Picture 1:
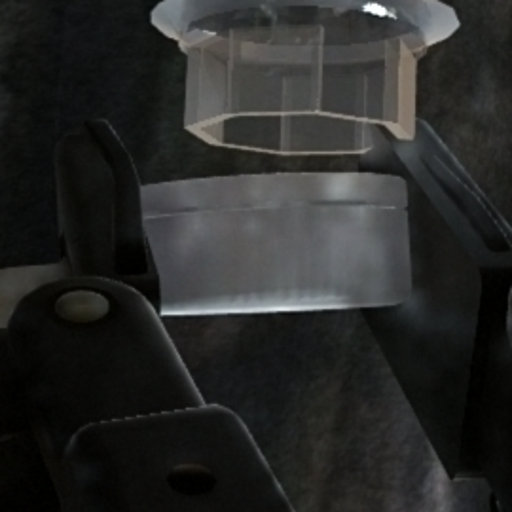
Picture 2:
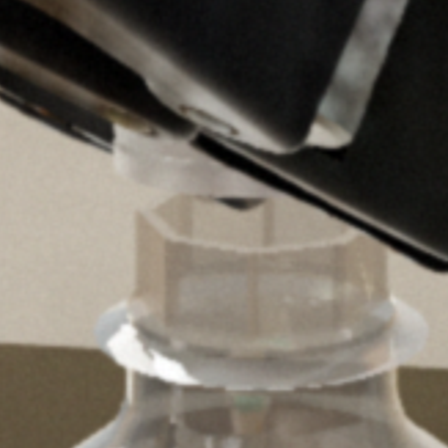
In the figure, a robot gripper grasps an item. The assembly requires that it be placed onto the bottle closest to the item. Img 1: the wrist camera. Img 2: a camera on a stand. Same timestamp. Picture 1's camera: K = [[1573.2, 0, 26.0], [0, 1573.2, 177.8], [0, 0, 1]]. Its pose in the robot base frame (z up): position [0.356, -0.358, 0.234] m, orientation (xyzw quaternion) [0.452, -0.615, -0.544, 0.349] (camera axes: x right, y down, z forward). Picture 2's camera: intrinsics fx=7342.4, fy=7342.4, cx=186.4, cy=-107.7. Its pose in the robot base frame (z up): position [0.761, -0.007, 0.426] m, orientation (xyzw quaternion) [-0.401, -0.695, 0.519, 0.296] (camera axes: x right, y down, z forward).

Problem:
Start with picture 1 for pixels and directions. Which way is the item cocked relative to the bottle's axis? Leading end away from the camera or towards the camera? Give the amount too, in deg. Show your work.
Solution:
Leading end at (259, 187)
10 mm back along its center line: (264, 287)
If it were straight, that would be at (255, 287)
The difference has a component of 0.8 px away from the camera
At about 1.05 px/mm, that's 0.8 / 1.05 = 0.8 mm
Its tail end leans asin(0.8 / 10) = 5° that way, so its leading end points towards the camera
So: 5 degrees towards
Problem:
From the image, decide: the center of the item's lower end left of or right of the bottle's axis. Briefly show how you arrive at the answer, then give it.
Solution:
Leading end at (259, 187), bottle at (299, 134)
Gap along the axis ≈ 6.2 mm
Pushed straight on, it lands at (261, 127)
Its miss has a component of 38.3 px left
Scale that way ≈ 9.97 px/mm
Offset = 38.3 / 9.97 = 3.8 mm
So: Left
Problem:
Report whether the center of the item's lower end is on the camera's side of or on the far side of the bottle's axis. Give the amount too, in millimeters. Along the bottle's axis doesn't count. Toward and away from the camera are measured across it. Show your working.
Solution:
Picture 1: leading end at (259, 187), bottle at (299, 134)
Picture 2: leading end at (269, 165), bottle at (260, 211)
Let g be the gap along the axis, d the offset away from picture 1's camera, and s the offset to the right in picture 1
s ≈ -3.8 mm
In picture 1 it looks 5.4 mm out along the axis: 0.98 g + 0.2 d = 5.4
In picture 2 it looks 0.8 mm across the axis (right is positive): 0.66 d - 0.75 s = 0.8
Solving: g = 6.1 mm, d = -3.1 mm
So: 3.1 mm to the camera's side
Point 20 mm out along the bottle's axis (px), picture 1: (293, 330)
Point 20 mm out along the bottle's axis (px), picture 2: (260, 6)
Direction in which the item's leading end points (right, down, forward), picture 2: [0.02, 0.98, 0.17]
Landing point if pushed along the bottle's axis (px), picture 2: (269, 229)
